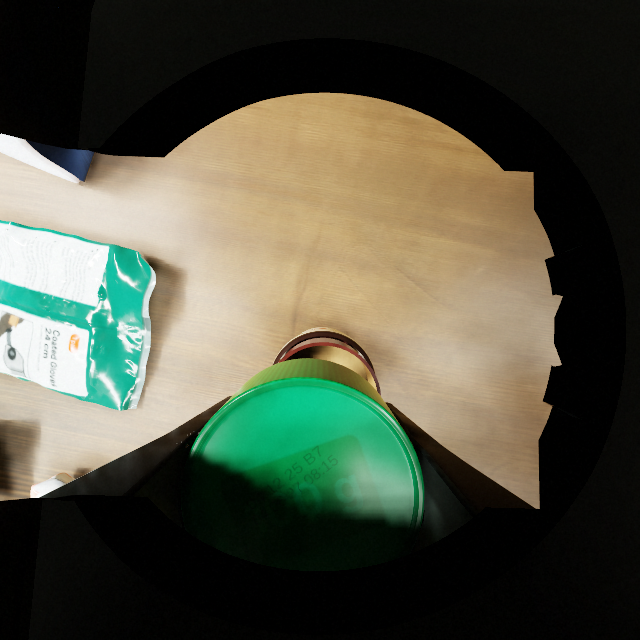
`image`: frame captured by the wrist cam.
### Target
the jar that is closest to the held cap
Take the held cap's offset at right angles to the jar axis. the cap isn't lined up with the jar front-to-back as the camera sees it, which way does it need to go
forward, toward the camera
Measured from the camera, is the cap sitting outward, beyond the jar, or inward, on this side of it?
Outward
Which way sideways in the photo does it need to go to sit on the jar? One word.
right
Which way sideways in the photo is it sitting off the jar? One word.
left
